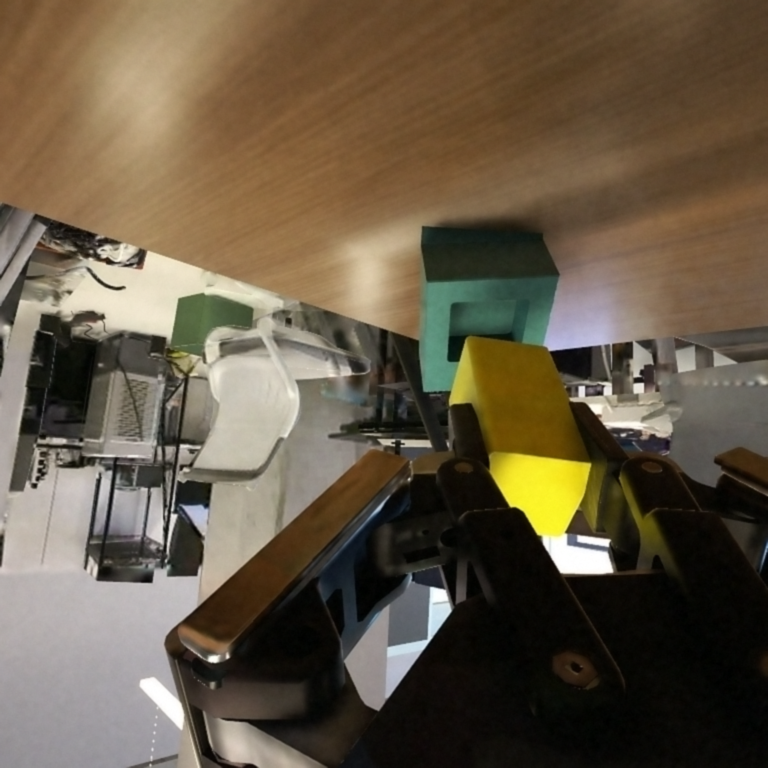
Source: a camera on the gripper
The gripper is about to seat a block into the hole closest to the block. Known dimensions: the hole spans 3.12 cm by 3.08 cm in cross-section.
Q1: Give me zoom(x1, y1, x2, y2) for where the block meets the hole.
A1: zoom(378, 180, 768, 570)
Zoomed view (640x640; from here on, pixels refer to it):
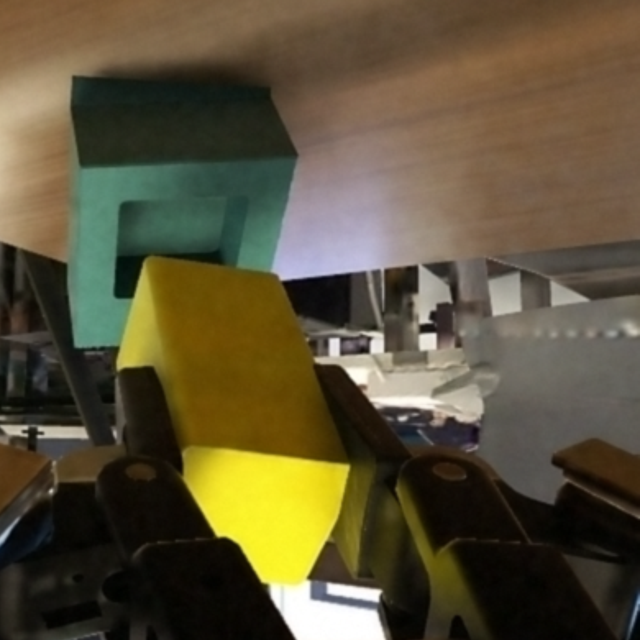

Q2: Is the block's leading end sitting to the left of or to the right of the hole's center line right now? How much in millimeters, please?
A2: 0.5 mm left

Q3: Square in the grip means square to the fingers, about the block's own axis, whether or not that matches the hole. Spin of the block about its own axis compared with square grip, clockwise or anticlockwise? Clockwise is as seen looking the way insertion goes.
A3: clockwise

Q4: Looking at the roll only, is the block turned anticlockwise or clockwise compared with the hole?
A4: clockwise

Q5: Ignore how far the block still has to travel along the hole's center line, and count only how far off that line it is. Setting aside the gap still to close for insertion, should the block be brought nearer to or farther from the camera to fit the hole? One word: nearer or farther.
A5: farther

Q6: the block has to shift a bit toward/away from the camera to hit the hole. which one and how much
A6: away, 4.9 mm

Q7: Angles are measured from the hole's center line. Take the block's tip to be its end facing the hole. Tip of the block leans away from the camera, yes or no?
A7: Yes

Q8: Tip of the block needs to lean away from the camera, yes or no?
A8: No

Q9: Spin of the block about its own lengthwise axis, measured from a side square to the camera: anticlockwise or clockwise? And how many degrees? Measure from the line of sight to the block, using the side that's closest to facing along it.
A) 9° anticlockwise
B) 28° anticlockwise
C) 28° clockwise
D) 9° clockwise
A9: C

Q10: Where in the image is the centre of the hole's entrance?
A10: (178, 249)

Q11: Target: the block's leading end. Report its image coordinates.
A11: (194, 320)

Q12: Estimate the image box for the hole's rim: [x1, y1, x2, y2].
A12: [113, 195, 250, 299]

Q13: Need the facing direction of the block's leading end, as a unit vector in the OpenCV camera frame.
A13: [0.02, -0.57, 0.82]

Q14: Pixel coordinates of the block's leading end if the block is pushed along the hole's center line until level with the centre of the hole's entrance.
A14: (172, 235)

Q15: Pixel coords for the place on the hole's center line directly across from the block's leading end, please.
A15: (201, 335)
